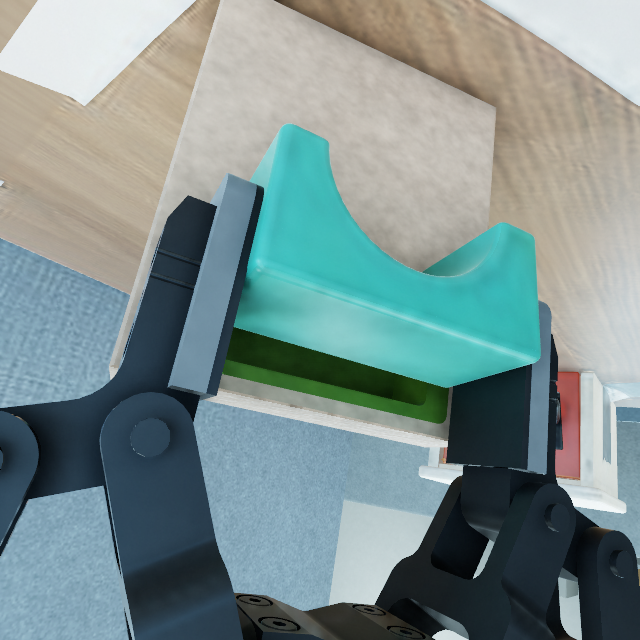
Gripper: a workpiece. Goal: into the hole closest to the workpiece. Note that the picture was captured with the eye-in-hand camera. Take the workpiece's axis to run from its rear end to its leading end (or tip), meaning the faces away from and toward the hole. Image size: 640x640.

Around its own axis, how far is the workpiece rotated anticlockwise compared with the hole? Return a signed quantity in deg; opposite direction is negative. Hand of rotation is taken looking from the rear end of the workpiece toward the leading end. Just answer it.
0
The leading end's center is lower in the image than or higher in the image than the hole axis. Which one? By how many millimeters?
3.0 mm higher
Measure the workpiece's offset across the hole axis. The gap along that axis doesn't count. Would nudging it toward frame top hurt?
Yes
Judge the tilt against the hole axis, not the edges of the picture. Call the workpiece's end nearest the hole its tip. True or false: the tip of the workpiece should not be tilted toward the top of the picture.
False
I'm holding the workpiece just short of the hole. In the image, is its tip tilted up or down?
Down
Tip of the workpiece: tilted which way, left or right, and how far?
5° to the left
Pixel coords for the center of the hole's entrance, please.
(322, 316)
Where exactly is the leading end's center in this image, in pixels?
(346, 299)
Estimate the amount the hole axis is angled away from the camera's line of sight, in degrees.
26
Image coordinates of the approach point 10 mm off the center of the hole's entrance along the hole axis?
(338, 305)
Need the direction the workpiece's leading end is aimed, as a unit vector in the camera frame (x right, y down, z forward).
[-0.44, 0.30, 0.85]
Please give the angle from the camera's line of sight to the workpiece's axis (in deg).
36
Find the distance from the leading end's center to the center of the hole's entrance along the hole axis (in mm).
5.8
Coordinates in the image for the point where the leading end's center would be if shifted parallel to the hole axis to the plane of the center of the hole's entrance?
(336, 306)
